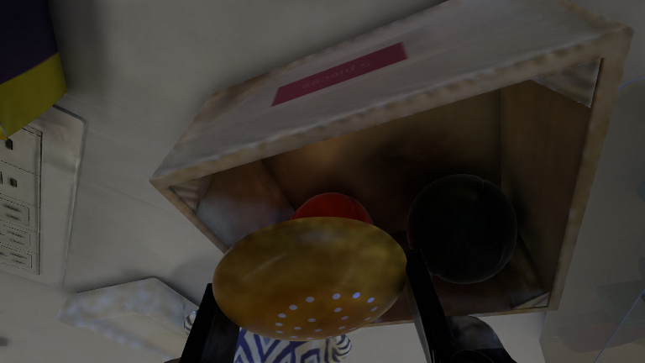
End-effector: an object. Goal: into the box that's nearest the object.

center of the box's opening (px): x=388, y=255
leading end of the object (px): x=311, y=273
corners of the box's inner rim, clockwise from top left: x=166, y=185, x=601, y=55, x=549, y=307, x=309, y=329
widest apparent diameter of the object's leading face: 184 px
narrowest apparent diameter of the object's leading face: 97 px
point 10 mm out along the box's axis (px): x=390, y=278
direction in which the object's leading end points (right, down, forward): [-0.11, -0.68, 0.72]
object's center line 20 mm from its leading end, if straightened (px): x=306, y=326
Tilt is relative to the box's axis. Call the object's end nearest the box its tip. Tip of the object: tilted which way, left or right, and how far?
10° to the left
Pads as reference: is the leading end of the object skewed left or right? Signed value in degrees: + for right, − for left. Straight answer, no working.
-2
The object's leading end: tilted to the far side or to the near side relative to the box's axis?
near side
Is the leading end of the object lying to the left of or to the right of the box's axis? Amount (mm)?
left, 30.1 mm
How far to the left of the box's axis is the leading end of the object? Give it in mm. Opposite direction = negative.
30.1
